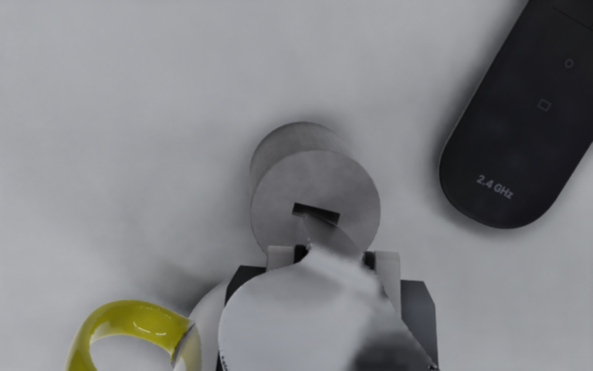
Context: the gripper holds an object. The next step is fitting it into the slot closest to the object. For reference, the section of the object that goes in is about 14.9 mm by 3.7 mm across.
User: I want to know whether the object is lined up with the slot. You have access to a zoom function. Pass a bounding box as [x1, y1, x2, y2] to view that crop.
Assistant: [230, 160, 410, 340]
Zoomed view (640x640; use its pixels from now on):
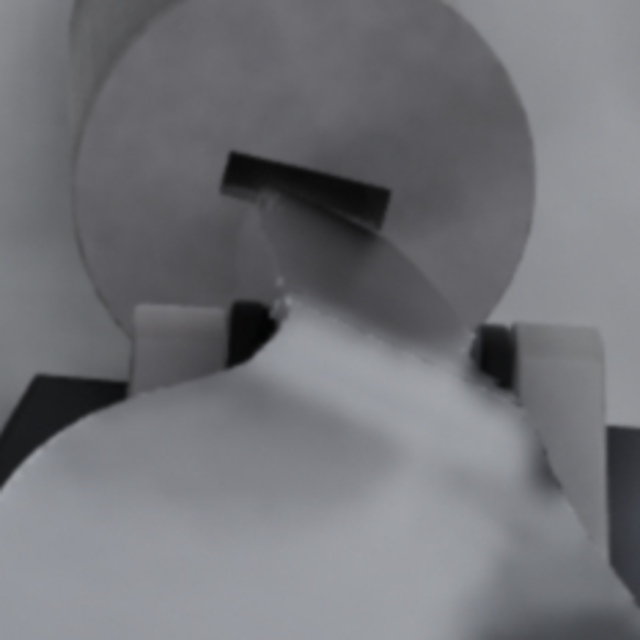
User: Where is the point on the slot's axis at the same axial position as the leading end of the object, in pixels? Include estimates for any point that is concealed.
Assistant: (306, 196)
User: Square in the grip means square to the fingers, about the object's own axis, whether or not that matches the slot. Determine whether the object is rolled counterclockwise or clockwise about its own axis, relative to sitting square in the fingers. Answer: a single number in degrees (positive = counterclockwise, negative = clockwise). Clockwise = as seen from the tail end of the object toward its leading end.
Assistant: -20.6
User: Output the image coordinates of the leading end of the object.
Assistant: (318, 225)
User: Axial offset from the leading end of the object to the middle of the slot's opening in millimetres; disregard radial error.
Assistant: 1 mm
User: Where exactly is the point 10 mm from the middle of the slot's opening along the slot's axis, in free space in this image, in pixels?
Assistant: (316, 223)
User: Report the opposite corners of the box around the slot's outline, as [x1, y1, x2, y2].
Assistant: [217, 150, 392, 233]
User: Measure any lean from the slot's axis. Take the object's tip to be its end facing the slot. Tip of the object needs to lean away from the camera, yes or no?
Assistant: No
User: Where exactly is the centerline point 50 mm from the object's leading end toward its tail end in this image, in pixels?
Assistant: (335, 270)
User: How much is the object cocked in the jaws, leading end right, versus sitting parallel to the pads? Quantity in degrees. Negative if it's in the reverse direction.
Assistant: 0.4
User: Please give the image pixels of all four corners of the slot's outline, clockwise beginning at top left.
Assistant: (230, 150), (392, 190), (379, 233), (217, 194)
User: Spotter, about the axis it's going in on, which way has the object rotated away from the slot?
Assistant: Clockwise
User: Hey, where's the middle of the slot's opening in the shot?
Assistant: (305, 192)
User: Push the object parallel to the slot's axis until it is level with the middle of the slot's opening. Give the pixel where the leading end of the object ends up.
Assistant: (317, 221)
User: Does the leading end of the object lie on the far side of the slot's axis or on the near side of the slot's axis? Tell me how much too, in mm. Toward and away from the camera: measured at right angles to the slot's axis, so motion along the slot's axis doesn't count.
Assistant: far side, 3 mm
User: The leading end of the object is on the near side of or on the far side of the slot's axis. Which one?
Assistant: far side
